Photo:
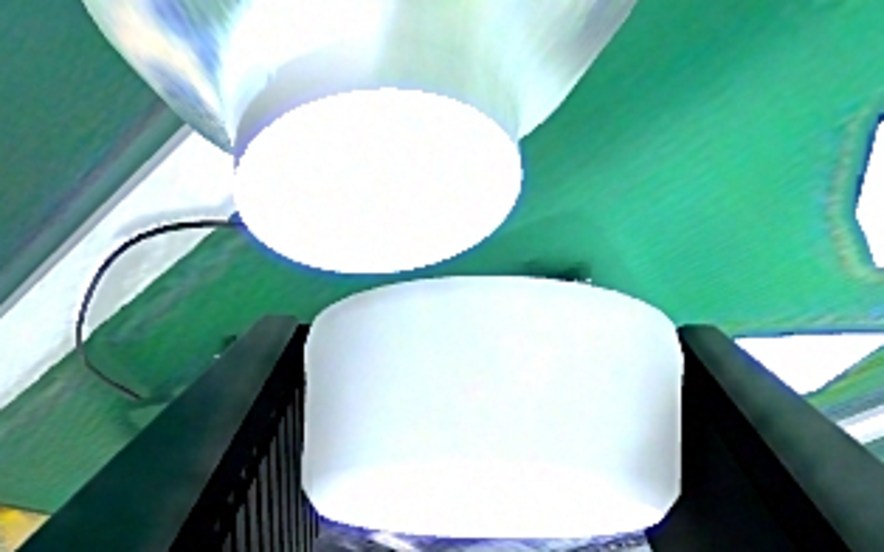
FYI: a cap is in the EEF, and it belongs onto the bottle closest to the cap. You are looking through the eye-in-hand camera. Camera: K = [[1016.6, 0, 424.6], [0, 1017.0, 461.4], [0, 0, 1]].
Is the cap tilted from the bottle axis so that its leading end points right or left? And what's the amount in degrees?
right, 8°
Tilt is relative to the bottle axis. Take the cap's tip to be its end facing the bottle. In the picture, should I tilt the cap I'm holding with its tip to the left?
Yes
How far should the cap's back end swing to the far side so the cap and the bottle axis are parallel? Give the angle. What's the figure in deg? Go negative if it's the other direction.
-11
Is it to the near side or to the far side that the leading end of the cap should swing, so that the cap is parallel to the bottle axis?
far side
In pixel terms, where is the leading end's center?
(491, 343)
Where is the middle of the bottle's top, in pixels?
(378, 192)
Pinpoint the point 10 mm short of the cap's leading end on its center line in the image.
(489, 443)
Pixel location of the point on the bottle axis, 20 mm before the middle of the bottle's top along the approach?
(393, 360)
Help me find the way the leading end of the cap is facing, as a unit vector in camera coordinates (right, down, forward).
[0.03, -0.98, 0.19]
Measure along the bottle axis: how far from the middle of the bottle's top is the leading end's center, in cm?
1.94 cm
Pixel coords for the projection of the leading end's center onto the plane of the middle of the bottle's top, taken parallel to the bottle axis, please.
(470, 180)
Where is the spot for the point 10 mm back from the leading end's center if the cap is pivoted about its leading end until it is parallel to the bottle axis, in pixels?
(503, 436)
